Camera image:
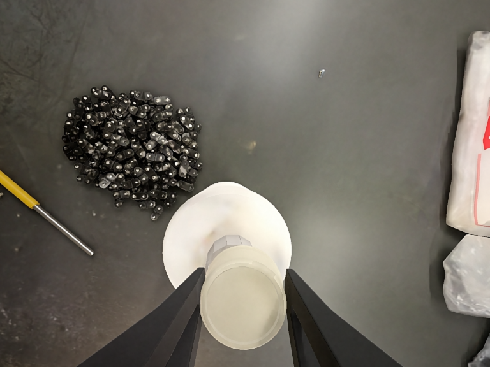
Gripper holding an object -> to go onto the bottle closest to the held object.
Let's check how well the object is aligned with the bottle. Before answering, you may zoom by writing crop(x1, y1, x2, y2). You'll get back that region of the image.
crop(190, 200, 340, 350)
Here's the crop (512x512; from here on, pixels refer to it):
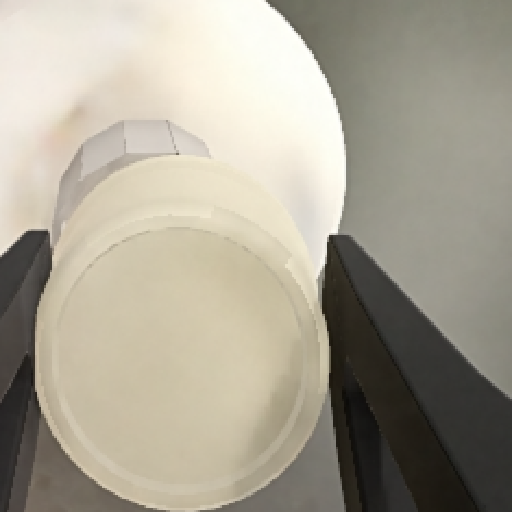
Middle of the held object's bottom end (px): x=183, y=284
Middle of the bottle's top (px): x=149, y=247
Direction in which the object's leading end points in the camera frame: [0.01, 0.09, 1.00]
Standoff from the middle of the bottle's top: 8 mm
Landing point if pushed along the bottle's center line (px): x=177, y=260
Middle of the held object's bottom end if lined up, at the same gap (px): x=152, y=270
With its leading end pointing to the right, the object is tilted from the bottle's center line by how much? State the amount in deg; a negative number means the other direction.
+6
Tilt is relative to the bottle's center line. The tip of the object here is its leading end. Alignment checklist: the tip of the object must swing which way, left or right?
left
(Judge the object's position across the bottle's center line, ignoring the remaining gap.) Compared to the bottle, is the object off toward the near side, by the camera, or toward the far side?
Toward the far side, 3 mm.
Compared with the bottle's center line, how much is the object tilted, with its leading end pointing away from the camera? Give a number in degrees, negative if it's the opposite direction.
+8
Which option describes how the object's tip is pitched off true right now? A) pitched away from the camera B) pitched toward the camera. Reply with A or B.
A
